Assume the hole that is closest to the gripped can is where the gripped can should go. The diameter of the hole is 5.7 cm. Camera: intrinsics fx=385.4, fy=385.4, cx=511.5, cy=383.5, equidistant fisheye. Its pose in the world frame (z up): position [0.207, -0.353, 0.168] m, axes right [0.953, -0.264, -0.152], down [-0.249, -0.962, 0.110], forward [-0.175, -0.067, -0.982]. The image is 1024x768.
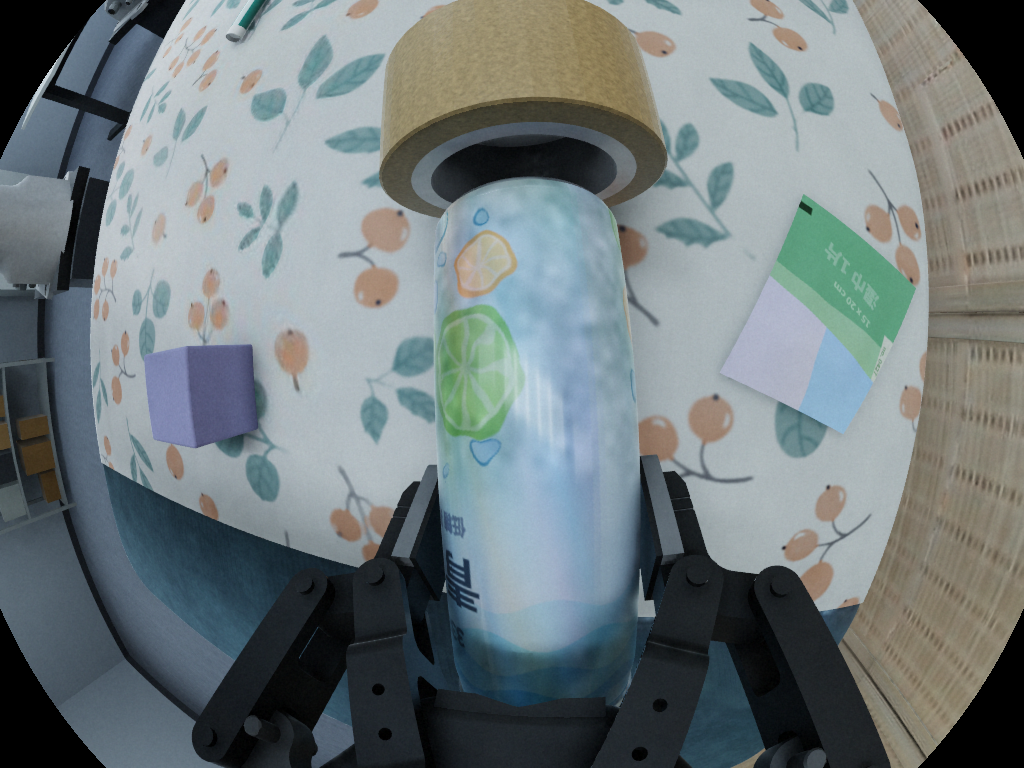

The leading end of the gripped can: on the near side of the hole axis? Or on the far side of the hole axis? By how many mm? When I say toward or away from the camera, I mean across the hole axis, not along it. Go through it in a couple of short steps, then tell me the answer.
Leading end at (525, 220), hole at (524, 180)
Gap along the axis ≈ 12.1 mm
Pushed straight in, it lands at (522, 186)
Its miss has a component of 5.6 px to the far side
Scale that way ≈ 1.23 px/mm
Offset = 5.6 / 1.23 = 4.6 mm
Answer: 4.6 mm to the far side

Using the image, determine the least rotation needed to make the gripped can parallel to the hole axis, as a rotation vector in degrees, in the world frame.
[12, -2, 0]

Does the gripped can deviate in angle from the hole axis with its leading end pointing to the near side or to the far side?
Far side

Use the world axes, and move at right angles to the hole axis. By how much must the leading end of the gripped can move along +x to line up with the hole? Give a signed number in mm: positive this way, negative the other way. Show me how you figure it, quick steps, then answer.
Move right ≈ 0.8 mm, along [0.98, -0.20, -0.09]
Move to the far side ≈ -4.6 mm, along [-0.09, 0.02, -1.00]
x: 0.8 × 0.98 + -4.6 × -0.09 = 1.2 mm
Answer: 1.2

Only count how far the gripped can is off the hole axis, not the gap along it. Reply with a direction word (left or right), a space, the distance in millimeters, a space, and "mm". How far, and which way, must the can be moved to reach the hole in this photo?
right 0.8 mm

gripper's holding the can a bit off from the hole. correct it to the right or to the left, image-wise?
to the right

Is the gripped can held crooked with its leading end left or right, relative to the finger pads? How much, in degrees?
0°

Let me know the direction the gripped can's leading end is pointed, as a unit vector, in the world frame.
[0.19, 0.96, -0.21]

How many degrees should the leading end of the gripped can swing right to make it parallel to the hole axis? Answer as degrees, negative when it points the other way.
-1
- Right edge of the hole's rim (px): (615, 177)
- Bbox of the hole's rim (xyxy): [431, 134, 616, 211]
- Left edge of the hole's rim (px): (433, 190)
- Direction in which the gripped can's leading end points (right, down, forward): [-0.04, -0.99, 0.10]
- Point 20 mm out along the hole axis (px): (529, 240)
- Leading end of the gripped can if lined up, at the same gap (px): (527, 216)
